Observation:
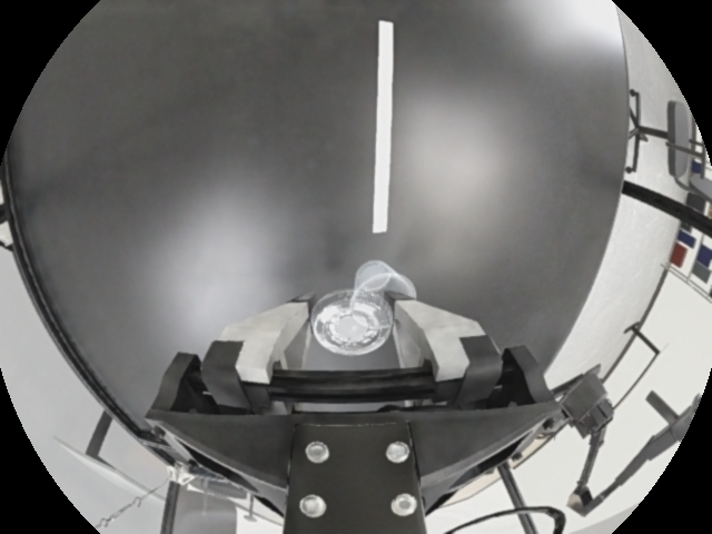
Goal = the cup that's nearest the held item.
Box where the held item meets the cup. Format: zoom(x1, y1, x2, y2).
zoom(260, 240, 480, 460)
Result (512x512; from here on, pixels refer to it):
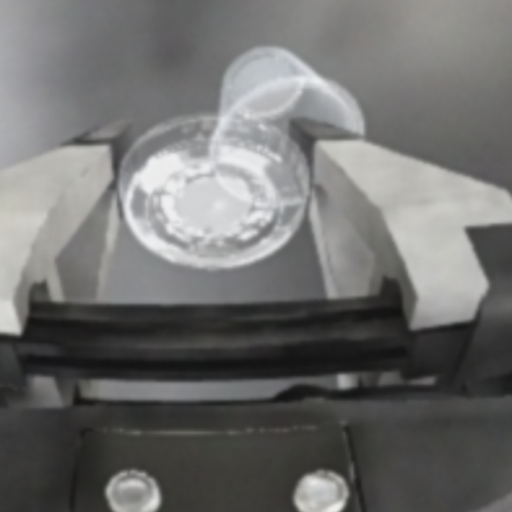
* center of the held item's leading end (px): [214, 190]
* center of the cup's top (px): [289, 147]
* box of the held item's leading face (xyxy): [118, 112, 309, 253]
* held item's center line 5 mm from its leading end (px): [214, 204]
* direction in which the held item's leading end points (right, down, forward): [-0.02, -0.51, 0.86]
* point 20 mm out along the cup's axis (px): [307, 194]
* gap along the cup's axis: 15 mm
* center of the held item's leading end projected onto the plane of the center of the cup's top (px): [207, 154]
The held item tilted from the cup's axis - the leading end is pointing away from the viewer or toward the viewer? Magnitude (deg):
toward, 1 deg
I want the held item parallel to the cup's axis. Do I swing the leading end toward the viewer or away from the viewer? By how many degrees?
away, 1 deg
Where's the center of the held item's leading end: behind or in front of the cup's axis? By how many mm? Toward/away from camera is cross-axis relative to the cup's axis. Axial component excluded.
in front, 6 mm
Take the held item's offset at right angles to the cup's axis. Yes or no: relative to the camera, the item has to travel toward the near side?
No
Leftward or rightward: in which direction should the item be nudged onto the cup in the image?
Rightward
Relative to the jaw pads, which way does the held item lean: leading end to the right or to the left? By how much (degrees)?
0 deg
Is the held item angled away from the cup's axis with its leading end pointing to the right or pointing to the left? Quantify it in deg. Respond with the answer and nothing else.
right, 7 deg
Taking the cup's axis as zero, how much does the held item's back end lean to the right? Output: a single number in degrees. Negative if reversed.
-7
